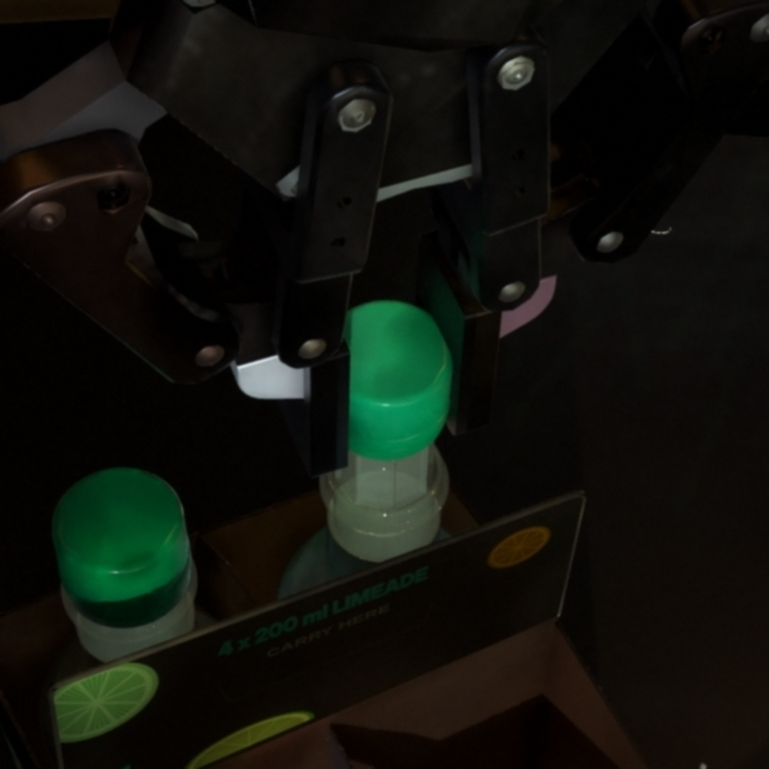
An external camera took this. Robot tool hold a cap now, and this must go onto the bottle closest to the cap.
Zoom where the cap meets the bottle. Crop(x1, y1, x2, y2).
crop(270, 330, 470, 530)
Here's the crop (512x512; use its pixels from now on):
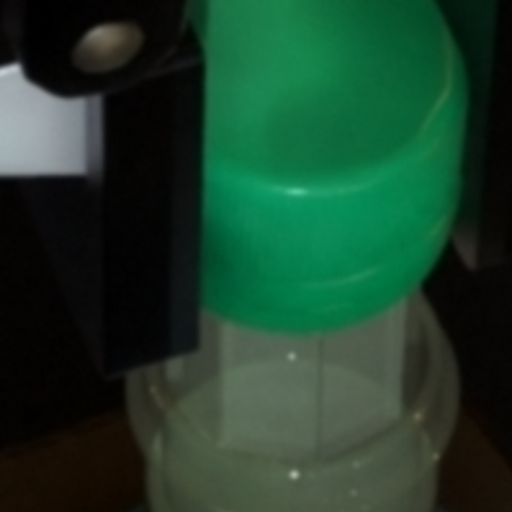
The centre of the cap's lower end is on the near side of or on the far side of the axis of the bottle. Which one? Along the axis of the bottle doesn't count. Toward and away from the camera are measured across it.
Far side
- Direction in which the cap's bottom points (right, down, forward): [-0.03, 0.55, 0.84]
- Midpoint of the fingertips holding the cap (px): [288, 210]
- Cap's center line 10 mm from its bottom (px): [297, 124]
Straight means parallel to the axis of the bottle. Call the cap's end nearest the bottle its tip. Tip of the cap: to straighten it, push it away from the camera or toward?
Toward
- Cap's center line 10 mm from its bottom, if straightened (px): [294, 114]
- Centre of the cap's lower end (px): [293, 196]
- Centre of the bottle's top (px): [294, 236]
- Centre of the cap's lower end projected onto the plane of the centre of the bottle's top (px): [293, 229]
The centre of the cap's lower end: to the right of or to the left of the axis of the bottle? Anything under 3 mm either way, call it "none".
none
